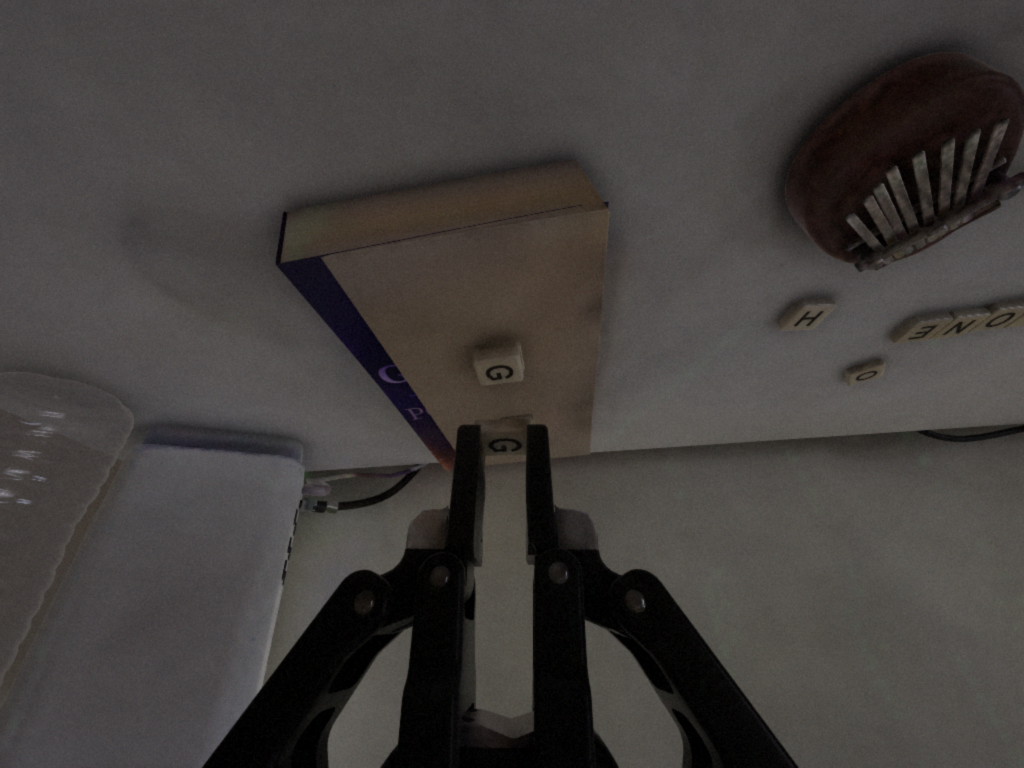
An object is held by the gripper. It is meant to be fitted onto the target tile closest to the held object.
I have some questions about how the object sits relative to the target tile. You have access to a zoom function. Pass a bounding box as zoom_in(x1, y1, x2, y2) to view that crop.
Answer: zoom_in(430, 280, 620, 470)
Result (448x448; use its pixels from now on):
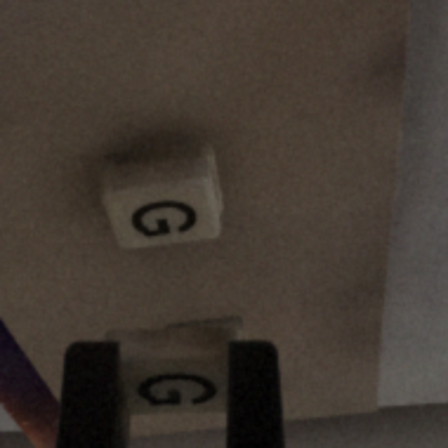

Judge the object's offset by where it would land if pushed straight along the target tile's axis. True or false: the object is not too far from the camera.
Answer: True

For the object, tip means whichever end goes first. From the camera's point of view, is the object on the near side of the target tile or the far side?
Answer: The near side.
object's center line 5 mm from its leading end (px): (173, 389)

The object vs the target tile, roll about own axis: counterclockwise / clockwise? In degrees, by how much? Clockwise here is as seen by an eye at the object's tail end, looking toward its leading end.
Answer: clockwise, 6°

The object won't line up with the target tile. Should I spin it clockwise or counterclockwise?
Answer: Spin it 6° counterclockwise.

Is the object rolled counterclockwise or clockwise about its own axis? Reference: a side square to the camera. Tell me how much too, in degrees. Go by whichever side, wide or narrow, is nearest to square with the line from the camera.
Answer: counterclockwise, 4°
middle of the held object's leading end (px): (174, 358)
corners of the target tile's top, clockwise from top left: (97, 193), (210, 178), (222, 239), (120, 252)
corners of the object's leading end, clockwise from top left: (102, 328), (238, 325), (238, 385), (117, 387)
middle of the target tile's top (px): (162, 217)
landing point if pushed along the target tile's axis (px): (163, 184)
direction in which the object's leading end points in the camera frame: [0.00, -0.82, 0.57]

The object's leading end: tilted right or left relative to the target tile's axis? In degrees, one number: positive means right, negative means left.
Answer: 4
